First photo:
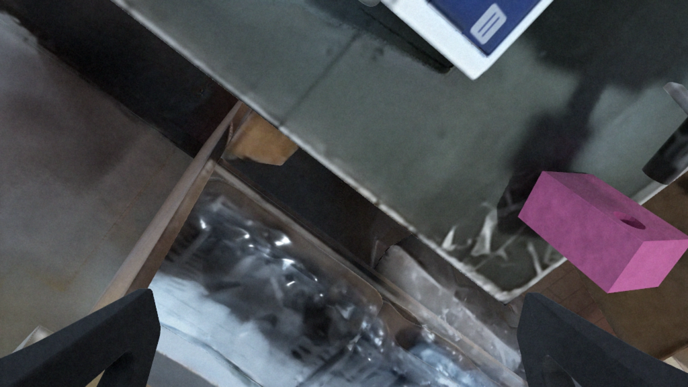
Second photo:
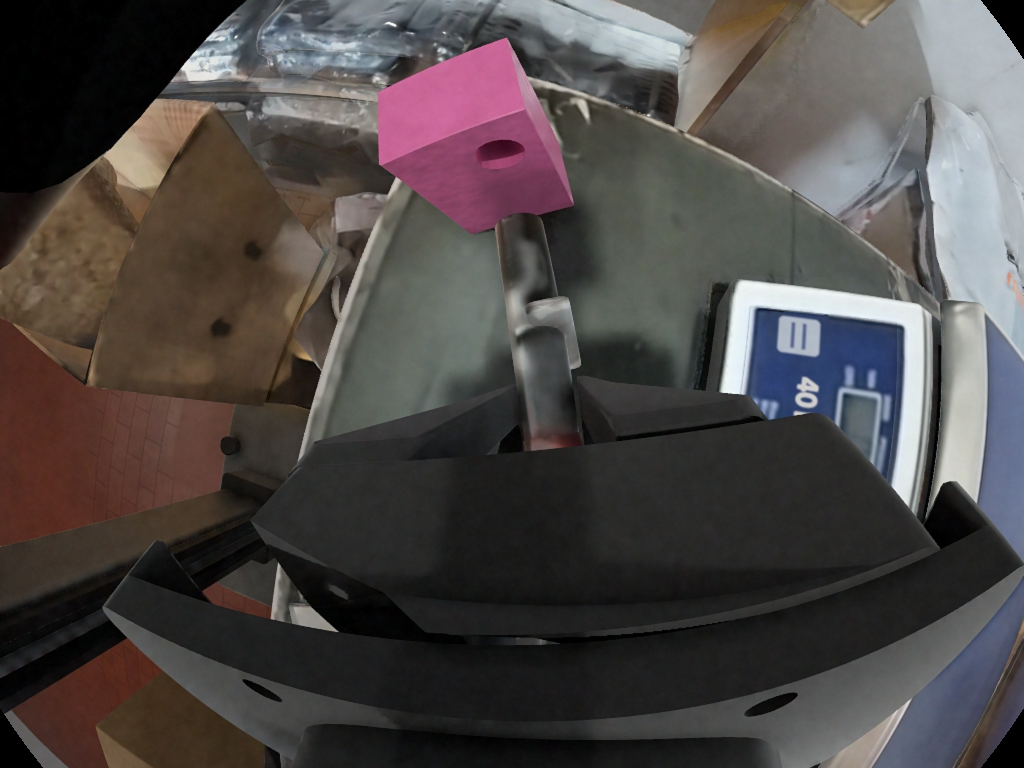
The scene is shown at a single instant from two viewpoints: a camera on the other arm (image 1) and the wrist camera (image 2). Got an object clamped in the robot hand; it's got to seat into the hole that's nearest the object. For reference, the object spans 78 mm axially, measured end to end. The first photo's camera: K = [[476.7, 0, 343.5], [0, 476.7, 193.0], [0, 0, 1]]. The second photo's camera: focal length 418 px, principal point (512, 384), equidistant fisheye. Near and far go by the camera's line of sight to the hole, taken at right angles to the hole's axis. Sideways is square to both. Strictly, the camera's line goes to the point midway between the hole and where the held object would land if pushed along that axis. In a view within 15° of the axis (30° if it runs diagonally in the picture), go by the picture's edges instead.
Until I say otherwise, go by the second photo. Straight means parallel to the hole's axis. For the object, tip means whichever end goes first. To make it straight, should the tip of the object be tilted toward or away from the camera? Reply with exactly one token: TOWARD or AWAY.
TOWARD

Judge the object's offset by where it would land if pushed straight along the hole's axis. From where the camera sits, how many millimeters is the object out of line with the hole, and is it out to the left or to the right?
2 mm, to the right
